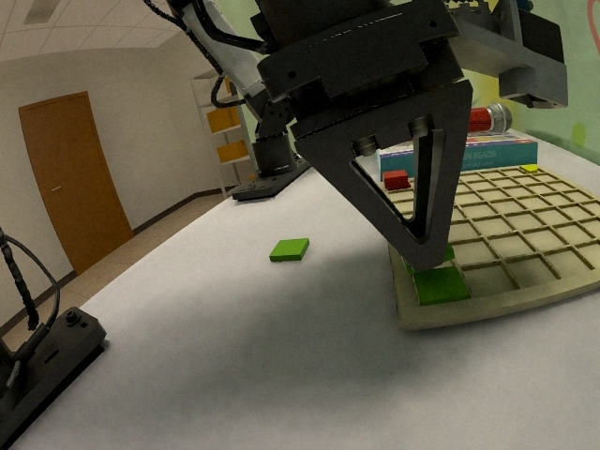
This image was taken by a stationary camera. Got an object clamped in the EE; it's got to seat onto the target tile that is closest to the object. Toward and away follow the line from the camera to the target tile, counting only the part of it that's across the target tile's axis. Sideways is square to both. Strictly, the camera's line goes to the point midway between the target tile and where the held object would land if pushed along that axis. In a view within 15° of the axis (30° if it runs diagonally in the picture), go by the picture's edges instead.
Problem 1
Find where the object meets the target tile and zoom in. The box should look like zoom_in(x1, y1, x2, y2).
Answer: zoom_in(390, 180, 530, 320)
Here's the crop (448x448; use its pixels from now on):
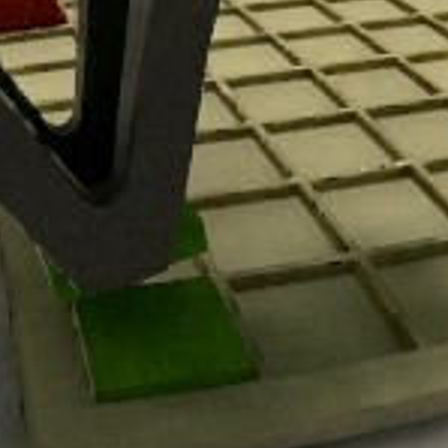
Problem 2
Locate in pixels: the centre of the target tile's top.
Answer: [158, 328]
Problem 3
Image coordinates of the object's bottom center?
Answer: [116, 244]
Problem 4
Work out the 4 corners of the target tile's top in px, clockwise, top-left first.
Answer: [70, 293], [211, 273], [256, 367], [94, 391]
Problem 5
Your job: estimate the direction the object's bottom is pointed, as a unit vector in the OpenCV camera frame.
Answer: [0.39, 0.89, 0.21]
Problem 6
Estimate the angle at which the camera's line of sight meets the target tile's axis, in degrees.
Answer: 52°
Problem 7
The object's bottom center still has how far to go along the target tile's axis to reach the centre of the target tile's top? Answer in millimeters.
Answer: 9.2 mm
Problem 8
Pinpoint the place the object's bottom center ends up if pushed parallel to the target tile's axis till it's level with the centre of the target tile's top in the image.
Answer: [116, 290]
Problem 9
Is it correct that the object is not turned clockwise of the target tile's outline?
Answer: Yes
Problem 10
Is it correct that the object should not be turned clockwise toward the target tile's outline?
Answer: No
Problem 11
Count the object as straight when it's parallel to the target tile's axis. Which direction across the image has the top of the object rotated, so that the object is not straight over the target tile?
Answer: Left
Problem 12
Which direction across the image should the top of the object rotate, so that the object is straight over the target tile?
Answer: Right
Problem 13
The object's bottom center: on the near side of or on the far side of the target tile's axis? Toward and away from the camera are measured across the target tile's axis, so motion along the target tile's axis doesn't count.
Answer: Far side
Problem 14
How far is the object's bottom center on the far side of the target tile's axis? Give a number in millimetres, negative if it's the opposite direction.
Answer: 10.3
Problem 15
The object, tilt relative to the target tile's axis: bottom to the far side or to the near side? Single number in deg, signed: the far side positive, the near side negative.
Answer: -4
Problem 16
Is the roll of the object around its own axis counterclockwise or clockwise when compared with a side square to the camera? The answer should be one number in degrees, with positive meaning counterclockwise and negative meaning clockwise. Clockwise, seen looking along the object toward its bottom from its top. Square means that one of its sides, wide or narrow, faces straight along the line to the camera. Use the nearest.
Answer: 7
